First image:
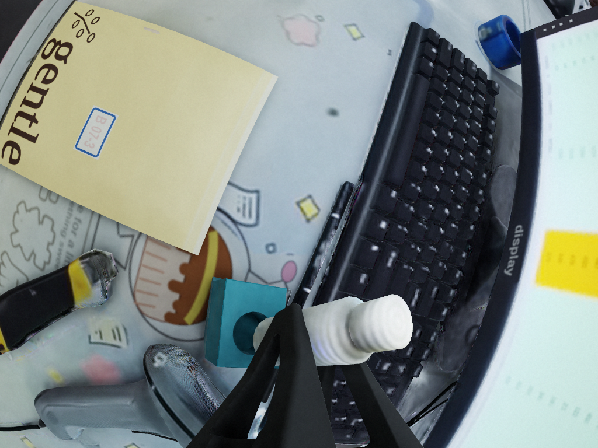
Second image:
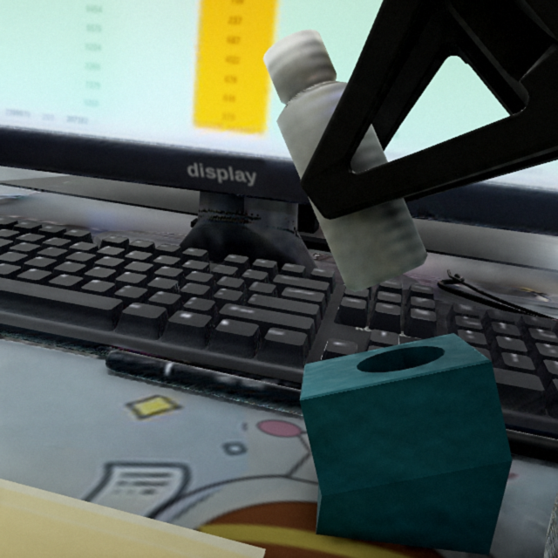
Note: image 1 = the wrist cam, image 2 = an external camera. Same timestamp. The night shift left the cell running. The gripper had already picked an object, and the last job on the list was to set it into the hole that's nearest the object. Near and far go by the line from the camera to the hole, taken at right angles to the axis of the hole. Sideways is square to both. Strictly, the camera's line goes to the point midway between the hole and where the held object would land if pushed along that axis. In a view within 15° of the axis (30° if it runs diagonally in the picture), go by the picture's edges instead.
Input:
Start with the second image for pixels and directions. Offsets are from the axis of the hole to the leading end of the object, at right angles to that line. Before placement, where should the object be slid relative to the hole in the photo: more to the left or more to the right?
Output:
It should be slid more to the left.
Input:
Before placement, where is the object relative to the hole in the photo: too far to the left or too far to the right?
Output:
It's too far to the right.
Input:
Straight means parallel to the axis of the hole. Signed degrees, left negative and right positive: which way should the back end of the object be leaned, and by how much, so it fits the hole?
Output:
+10.5°
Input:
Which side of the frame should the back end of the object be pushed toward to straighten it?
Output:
Right
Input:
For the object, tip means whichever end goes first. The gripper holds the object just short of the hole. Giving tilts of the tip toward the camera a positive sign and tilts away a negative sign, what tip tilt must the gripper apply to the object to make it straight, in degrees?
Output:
-3.4°
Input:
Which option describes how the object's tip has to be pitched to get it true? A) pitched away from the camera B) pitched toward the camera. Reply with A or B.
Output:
A
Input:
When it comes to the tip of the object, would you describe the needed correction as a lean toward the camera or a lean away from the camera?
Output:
Away
